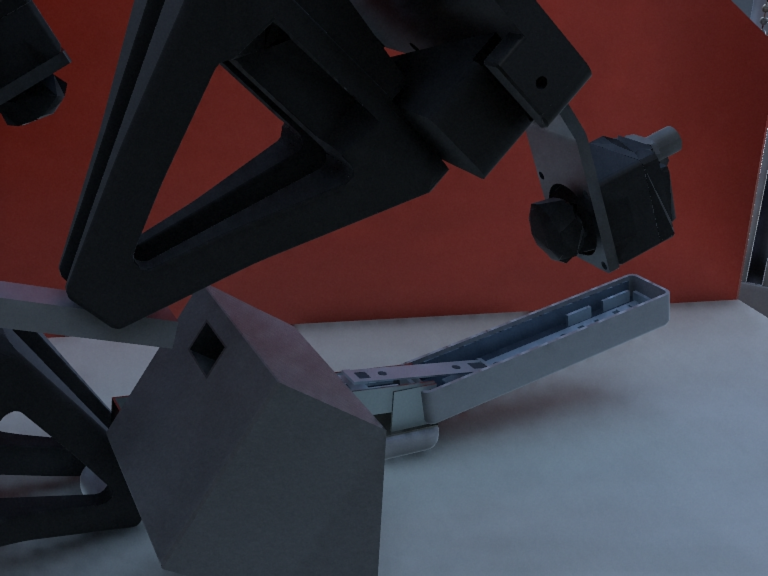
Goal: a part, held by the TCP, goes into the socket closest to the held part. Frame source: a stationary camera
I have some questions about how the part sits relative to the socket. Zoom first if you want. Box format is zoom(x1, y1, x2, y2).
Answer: zoom(0, 100, 320, 420)
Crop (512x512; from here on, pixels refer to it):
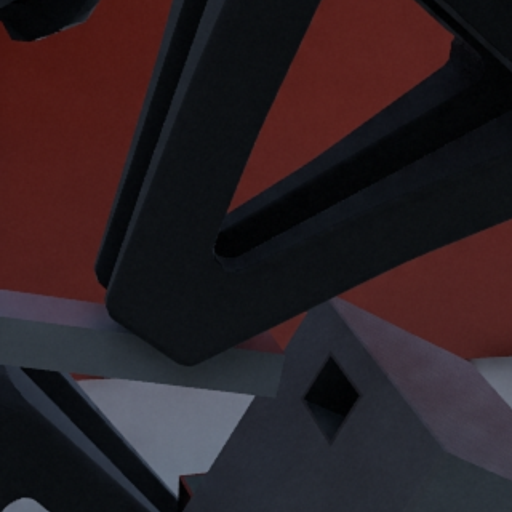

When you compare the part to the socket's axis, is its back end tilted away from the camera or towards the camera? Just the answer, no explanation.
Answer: Away

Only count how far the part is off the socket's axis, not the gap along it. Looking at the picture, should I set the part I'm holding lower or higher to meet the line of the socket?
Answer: lower

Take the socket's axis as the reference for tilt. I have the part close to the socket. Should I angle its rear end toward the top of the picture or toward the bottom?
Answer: Top

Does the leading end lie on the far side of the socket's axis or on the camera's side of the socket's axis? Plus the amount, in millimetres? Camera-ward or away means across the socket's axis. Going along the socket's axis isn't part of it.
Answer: Camera's side, 2.2 mm

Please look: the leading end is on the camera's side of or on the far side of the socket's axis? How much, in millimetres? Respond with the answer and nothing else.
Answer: Camera's side, 2.2 mm

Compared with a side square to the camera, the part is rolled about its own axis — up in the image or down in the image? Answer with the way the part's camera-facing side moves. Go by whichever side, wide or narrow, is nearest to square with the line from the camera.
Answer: Down

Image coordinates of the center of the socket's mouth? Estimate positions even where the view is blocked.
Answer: (330, 397)

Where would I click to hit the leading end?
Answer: (270, 361)

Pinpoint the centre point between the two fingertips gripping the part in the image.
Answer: (138, 322)

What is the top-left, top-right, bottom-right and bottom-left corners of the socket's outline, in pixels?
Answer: (330, 355), (359, 395), (330, 441), (303, 398)

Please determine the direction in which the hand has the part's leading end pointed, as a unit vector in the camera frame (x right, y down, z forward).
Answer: [0.88, 0.15, 0.45]

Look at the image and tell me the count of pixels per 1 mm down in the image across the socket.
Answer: 6.8

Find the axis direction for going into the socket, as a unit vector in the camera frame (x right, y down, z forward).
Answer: [0.72, 0.40, 0.57]

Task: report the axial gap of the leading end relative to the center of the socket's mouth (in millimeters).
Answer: 12.1 mm

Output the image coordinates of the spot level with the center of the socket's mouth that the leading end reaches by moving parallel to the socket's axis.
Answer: (340, 392)

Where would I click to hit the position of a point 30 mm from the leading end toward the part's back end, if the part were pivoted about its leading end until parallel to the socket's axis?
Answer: (79, 275)

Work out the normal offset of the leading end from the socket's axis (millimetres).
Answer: 2.4 mm
